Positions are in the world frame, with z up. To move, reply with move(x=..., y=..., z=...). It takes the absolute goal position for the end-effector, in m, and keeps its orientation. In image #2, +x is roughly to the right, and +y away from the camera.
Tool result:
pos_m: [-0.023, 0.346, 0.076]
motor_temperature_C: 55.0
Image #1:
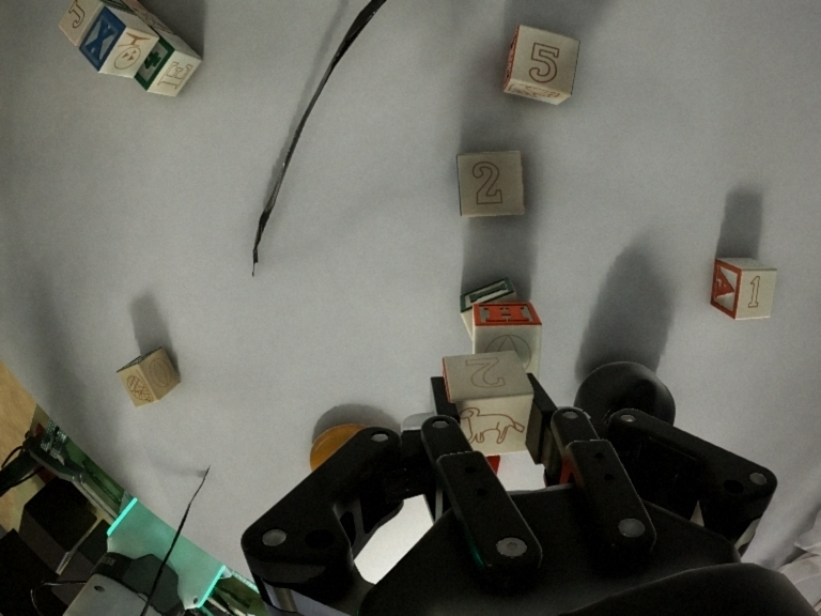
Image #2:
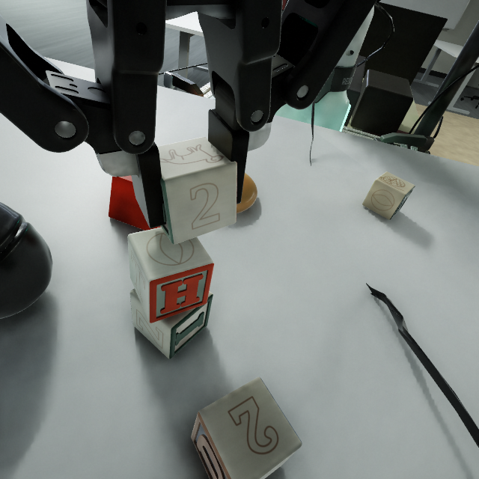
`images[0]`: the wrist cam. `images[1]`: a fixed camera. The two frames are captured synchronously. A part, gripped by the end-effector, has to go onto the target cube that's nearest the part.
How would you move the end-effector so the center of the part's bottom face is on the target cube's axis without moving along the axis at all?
move(x=-0.030, y=0.333, z=0.076)
